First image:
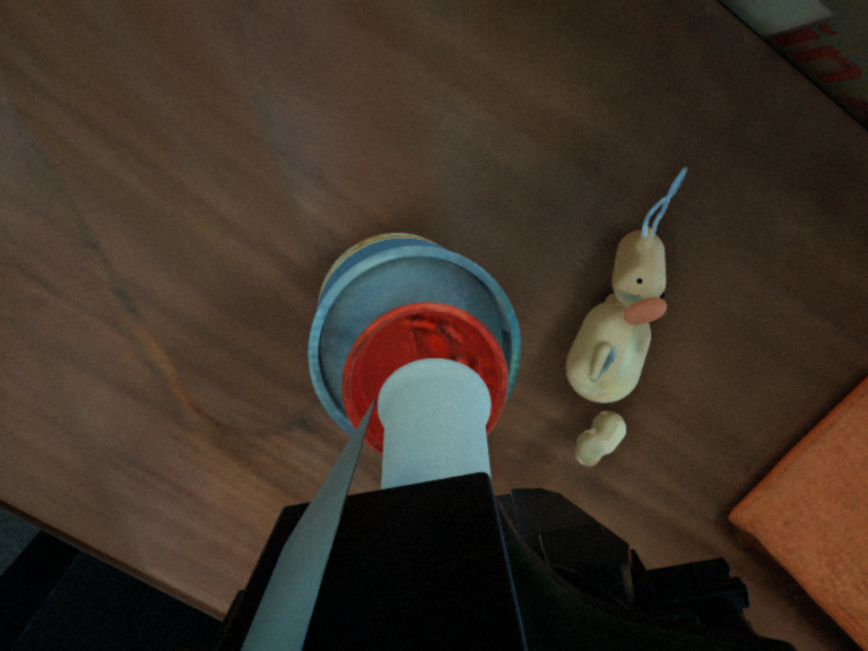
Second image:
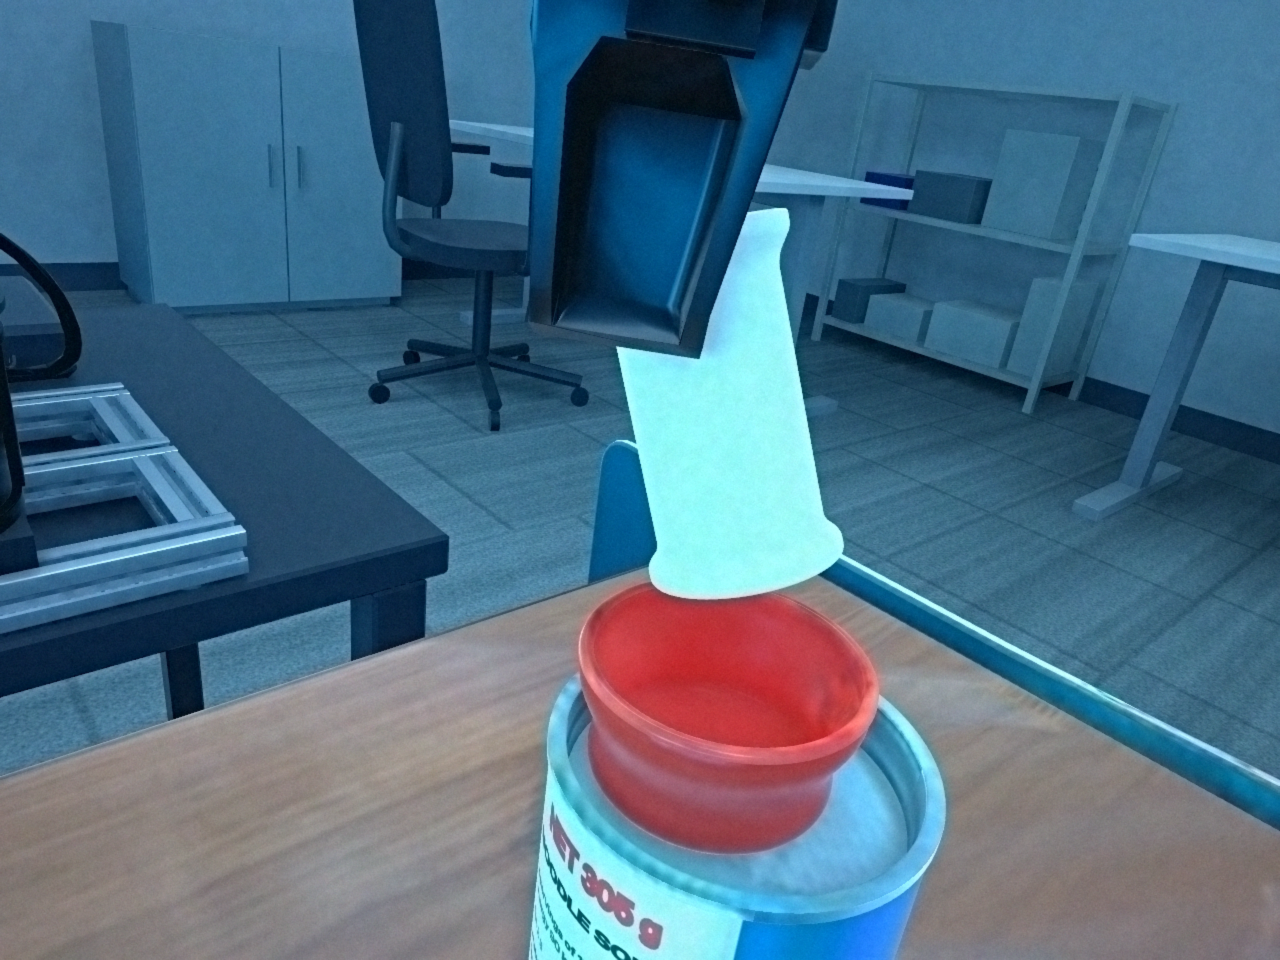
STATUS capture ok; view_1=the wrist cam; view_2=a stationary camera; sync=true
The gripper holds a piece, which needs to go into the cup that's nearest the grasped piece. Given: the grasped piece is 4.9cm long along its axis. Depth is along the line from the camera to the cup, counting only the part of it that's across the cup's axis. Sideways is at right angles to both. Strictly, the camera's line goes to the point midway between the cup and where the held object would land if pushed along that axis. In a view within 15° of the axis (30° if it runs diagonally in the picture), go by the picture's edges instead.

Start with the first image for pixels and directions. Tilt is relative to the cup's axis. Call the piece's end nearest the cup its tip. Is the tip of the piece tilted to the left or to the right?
The tip is tilted to the right.
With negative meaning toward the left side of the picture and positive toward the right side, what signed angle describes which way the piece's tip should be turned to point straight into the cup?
-14°
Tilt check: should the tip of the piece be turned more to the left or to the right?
left
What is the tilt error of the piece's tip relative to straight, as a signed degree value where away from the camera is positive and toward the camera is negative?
-17°
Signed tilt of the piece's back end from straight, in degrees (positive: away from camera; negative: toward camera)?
+17°
